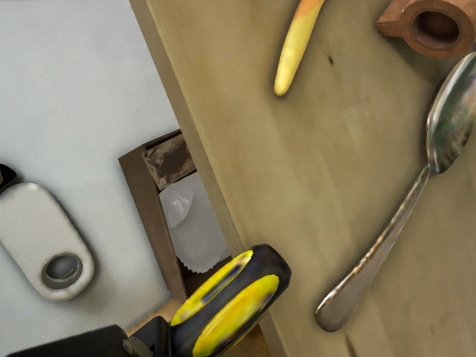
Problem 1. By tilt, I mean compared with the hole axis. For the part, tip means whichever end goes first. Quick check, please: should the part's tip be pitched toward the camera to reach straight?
Yes

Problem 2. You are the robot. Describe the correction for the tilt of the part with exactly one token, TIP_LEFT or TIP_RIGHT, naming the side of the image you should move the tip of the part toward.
TIP_LEFT

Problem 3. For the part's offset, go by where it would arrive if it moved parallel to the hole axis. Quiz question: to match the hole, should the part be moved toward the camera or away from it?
Toward it

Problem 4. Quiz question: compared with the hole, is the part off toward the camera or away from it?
Away from it

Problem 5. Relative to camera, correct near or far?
Near
